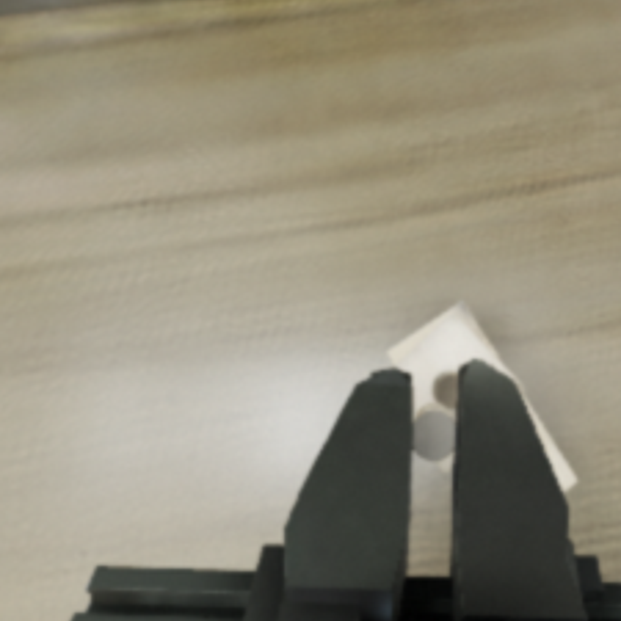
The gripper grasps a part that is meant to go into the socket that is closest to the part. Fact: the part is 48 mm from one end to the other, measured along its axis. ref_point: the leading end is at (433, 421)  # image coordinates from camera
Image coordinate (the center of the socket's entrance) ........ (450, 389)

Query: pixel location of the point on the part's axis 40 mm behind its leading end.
(433, 432)

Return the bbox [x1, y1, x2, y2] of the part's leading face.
[415, 402, 451, 440]

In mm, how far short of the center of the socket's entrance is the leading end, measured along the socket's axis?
Hard to tell from nearly end-on: probably 0 to 10 mm. A side view would help.

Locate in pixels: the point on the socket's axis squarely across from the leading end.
(450, 389)

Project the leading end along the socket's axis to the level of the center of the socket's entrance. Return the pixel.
(433, 421)

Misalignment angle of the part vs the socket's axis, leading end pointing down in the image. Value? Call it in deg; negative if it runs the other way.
-3

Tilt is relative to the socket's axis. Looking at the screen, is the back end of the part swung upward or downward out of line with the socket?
downward

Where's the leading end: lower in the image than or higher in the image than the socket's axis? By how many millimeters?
Lower, 7.8 mm

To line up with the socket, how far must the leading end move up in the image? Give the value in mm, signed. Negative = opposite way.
7.8

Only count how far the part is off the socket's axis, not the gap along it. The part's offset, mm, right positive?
-4.4 mm

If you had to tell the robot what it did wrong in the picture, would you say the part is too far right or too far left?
I'd say it's too far left.

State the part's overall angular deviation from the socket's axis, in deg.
3°
